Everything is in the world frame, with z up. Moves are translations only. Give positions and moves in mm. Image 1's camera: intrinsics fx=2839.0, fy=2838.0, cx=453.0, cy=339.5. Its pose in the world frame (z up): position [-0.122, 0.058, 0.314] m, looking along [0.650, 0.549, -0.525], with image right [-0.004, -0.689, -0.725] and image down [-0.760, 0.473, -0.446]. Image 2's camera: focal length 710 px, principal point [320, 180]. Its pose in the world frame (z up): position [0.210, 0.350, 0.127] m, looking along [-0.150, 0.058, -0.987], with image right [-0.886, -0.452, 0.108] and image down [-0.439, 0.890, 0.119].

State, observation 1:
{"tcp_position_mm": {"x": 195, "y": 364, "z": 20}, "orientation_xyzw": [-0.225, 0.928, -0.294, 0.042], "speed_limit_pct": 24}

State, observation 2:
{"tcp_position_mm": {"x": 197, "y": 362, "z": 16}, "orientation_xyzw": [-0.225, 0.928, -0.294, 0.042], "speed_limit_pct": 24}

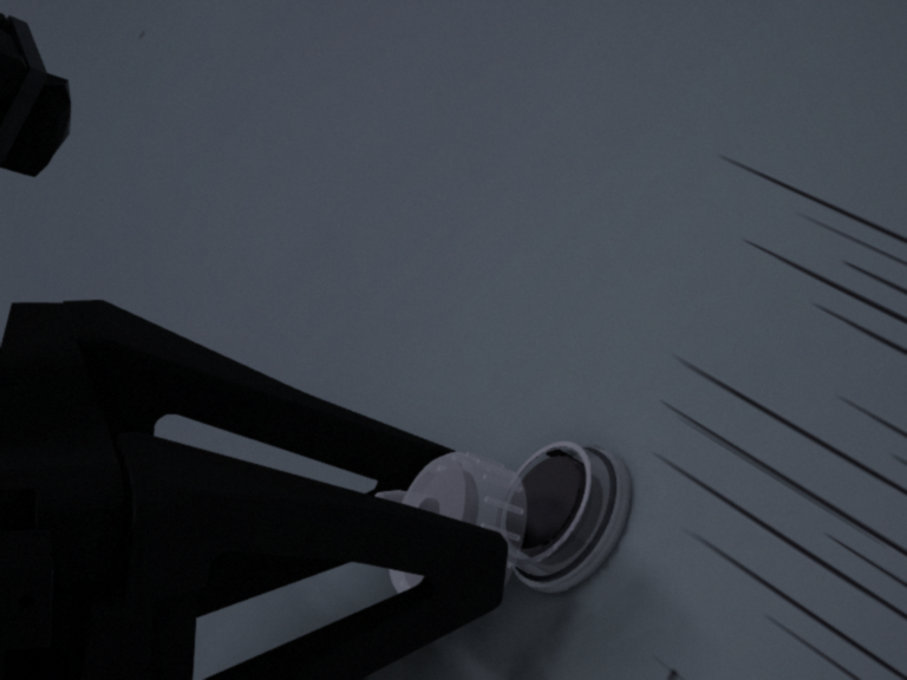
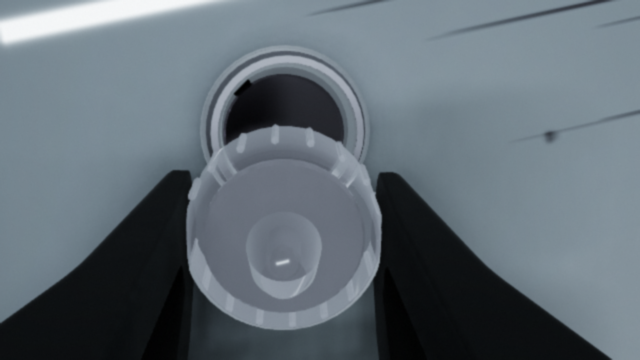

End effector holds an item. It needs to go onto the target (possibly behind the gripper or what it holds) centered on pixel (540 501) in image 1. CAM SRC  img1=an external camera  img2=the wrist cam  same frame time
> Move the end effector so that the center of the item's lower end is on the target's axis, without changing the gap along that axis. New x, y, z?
{"x": 203, "y": 350, "z": 16}
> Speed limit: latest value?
24%
